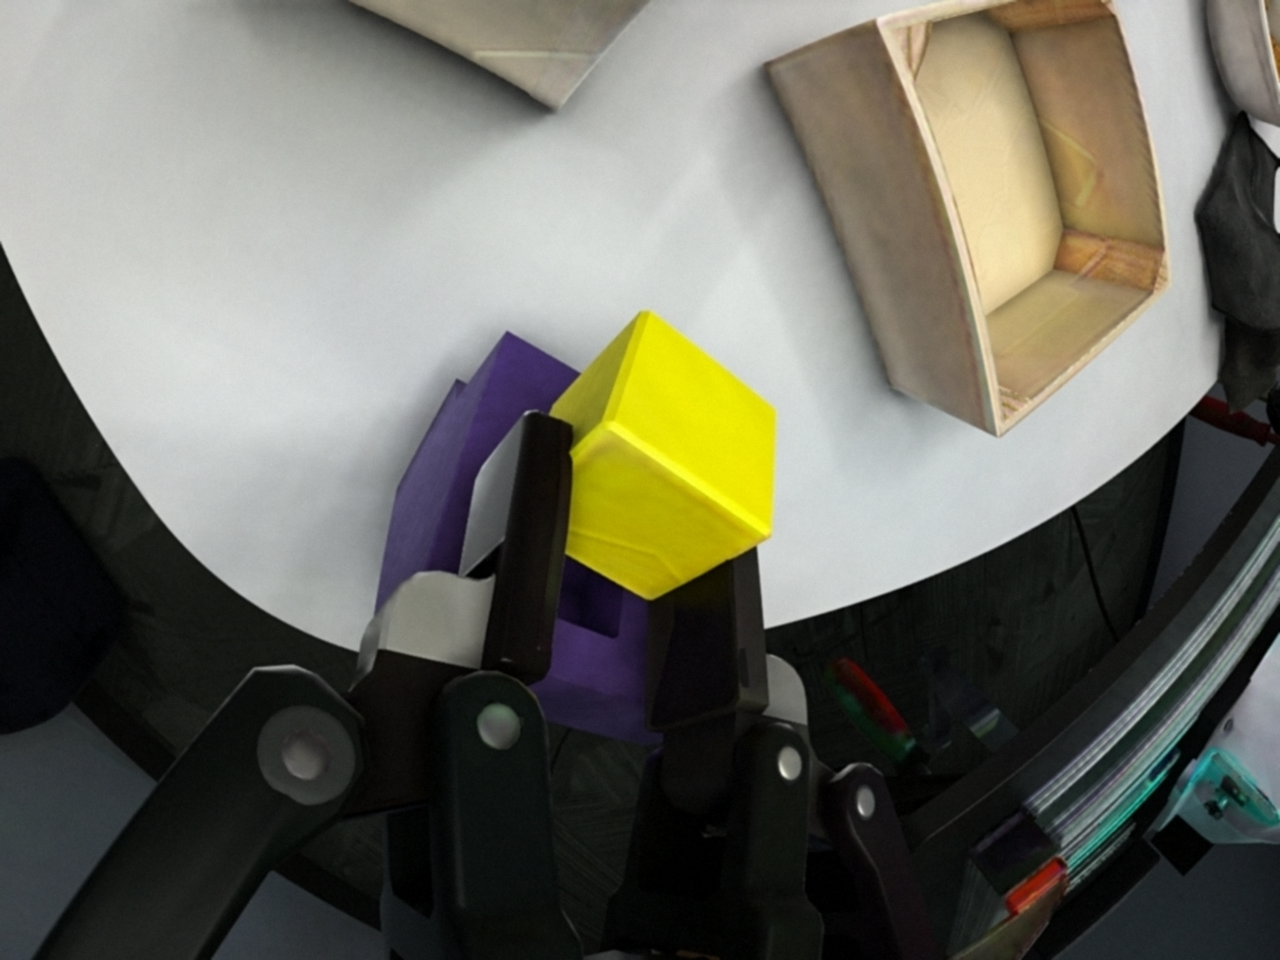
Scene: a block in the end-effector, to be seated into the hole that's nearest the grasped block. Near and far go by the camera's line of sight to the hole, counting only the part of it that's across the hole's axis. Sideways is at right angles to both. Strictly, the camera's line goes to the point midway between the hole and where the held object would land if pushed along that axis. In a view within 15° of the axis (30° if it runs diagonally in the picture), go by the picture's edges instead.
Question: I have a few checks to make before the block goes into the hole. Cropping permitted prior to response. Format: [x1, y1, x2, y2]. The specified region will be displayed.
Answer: [450, 360, 870, 780]
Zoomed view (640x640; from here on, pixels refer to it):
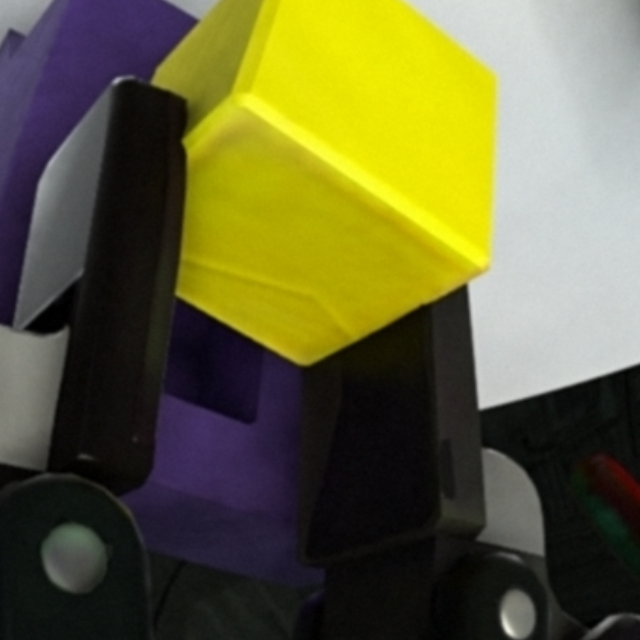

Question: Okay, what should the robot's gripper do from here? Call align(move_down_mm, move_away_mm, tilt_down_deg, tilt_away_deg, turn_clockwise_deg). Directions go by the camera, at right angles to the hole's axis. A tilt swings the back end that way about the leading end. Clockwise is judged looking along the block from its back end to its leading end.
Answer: align(2.2, -2.1, 0, 0, -7)

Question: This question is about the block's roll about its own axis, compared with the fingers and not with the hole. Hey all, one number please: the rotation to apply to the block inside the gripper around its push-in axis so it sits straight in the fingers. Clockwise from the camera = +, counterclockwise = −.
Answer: -12°

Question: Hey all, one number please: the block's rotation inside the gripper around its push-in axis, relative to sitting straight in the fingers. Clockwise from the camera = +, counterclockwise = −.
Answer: 12°

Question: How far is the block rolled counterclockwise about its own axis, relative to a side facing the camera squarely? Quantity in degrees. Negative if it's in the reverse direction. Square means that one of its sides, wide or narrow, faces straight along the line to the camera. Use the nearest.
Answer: +27
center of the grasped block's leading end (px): (226, 216)
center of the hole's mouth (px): (166, 283)
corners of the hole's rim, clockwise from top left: (82, 140), (276, 237), (255, 427), (27, 339)
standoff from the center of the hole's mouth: 14.0 mm
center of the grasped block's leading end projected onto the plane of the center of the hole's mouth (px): (165, 261)
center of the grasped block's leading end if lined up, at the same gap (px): (227, 239)
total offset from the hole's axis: 3.0 mm
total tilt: 0°
